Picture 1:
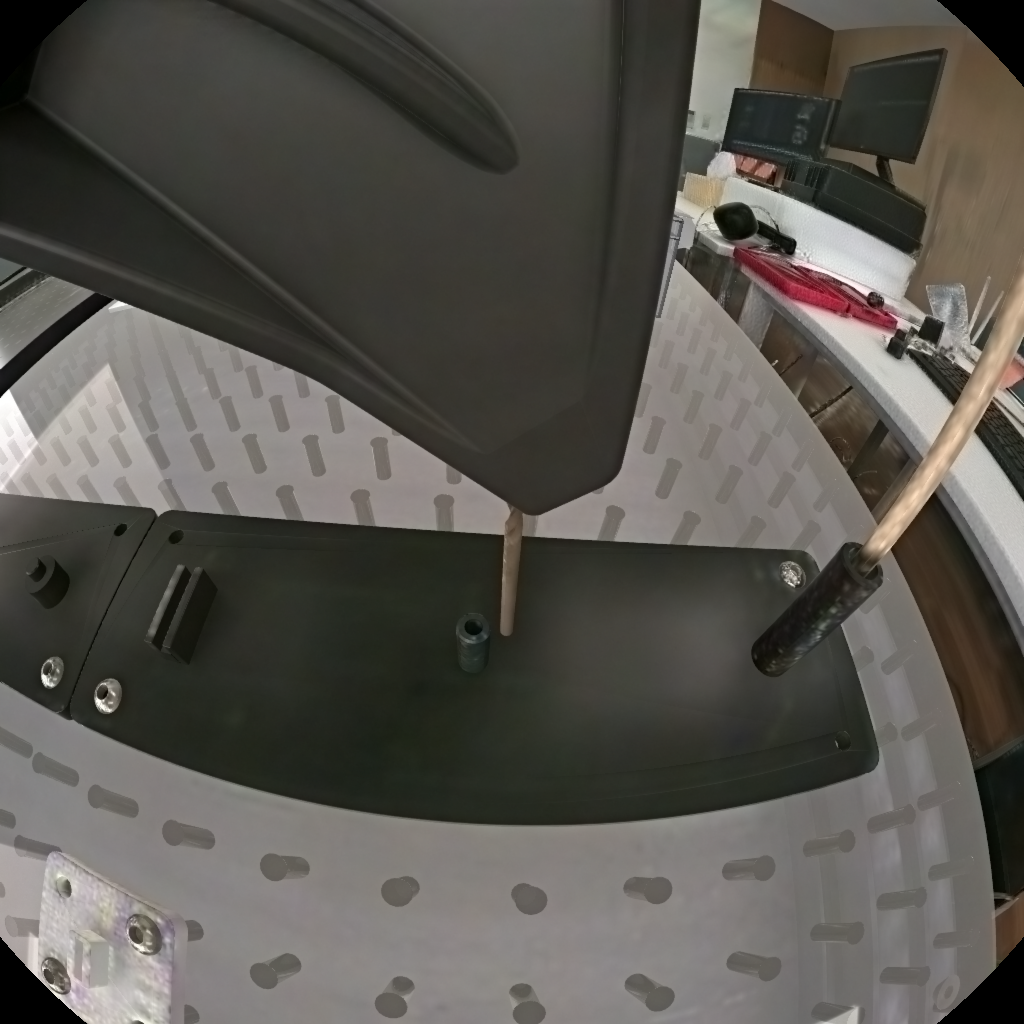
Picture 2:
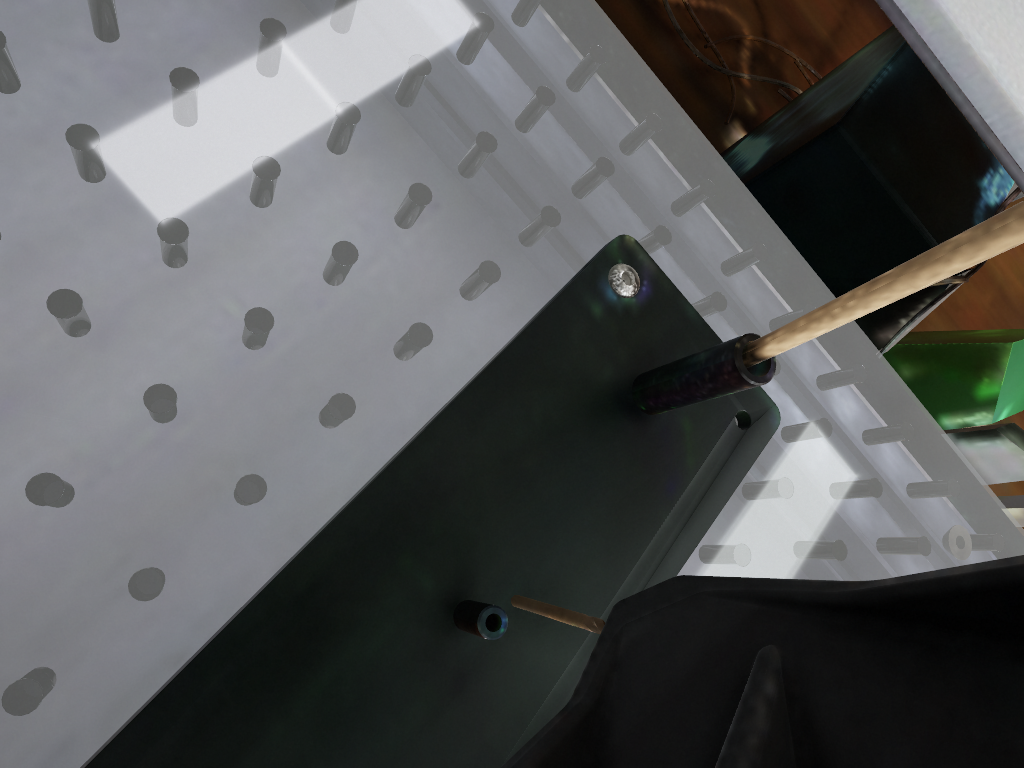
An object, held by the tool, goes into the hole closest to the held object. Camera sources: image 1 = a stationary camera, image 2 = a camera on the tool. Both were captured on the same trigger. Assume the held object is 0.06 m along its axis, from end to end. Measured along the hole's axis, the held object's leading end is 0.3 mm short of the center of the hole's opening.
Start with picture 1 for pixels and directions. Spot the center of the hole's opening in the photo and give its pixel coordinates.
(473, 627)

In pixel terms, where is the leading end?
(506, 630)

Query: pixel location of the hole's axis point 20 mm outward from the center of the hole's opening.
(474, 563)

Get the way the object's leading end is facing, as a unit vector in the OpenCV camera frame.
[-0.04, 0.65, 0.76]

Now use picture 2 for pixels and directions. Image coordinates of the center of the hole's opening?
(493, 622)

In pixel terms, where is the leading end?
(515, 600)

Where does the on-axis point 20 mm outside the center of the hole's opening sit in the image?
(538, 634)

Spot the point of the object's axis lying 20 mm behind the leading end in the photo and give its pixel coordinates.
(563, 615)

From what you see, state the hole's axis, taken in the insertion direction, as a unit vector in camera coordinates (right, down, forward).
[-0.40, 0.20, 0.89]

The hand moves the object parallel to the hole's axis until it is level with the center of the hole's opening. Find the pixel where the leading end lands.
(515, 600)

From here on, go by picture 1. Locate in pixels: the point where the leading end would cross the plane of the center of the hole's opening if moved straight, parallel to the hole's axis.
(506, 631)

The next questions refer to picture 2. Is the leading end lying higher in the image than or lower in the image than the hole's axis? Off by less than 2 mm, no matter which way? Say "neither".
Higher

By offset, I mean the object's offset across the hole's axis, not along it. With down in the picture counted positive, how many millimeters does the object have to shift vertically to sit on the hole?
5 mm

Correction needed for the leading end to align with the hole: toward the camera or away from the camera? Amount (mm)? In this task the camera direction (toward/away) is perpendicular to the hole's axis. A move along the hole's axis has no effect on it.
Toward, 4 mm

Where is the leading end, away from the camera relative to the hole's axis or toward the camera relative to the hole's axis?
Away

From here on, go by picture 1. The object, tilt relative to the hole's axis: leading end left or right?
Right

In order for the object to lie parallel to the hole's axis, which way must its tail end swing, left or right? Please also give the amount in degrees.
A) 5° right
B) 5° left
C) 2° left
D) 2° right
D
